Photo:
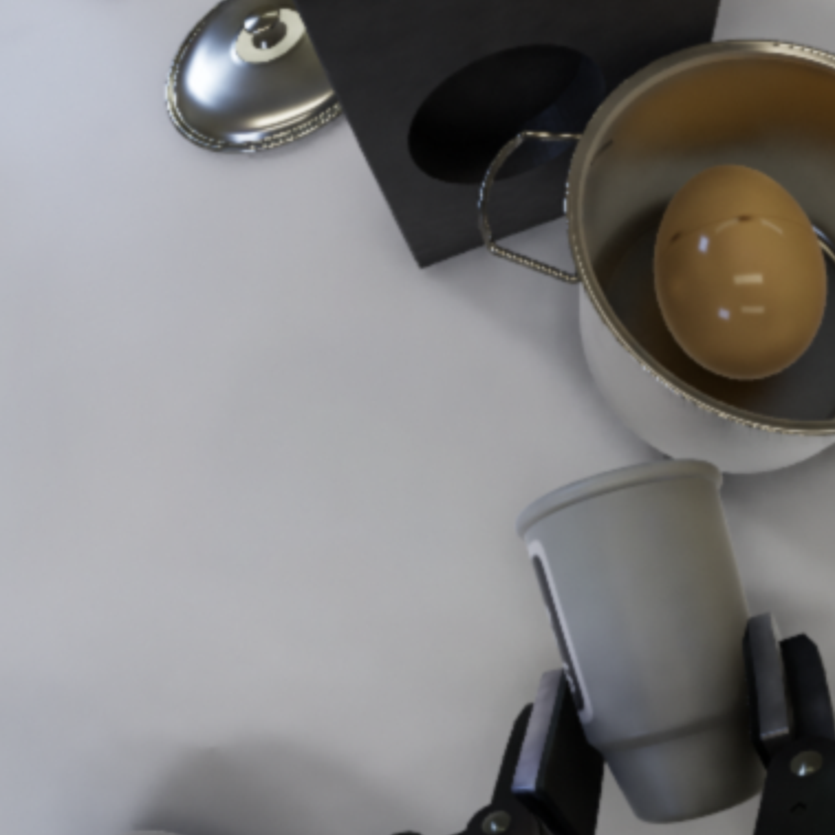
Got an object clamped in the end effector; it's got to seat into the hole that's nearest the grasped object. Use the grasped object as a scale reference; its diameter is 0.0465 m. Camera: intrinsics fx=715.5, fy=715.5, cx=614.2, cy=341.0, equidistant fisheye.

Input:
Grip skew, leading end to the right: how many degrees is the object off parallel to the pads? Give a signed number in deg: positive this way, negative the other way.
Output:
-1.2

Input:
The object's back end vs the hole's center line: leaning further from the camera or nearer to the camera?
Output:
Nearer

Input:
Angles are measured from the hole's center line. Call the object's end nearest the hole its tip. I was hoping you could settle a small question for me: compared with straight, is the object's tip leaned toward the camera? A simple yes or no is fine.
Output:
No

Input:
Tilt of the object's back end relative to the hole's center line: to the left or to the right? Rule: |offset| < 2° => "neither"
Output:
Left

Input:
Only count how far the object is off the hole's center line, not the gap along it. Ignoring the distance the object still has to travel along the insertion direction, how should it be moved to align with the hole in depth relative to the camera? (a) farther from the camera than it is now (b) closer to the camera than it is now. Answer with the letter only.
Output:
b

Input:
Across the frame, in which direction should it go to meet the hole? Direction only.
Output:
right

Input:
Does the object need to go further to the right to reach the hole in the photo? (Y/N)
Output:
Y

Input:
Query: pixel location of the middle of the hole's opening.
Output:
(508, 120)

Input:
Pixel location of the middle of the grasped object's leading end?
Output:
(616, 495)

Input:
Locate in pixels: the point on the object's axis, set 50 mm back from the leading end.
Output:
(678, 716)

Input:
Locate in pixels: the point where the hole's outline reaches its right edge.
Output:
(604, 82)

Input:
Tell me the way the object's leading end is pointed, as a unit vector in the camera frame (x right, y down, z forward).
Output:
[-0.26, -0.86, 0.45]

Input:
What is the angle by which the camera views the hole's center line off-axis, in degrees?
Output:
53.6°

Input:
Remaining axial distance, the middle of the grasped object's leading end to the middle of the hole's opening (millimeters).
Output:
86.7 mm

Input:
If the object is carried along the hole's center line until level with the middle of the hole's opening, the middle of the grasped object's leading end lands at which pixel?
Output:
(485, 177)

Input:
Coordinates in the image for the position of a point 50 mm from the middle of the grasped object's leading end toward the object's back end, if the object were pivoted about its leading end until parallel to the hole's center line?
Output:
(706, 701)

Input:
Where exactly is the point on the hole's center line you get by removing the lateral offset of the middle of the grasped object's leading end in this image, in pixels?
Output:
(659, 466)

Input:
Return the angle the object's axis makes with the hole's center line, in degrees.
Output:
11.9°
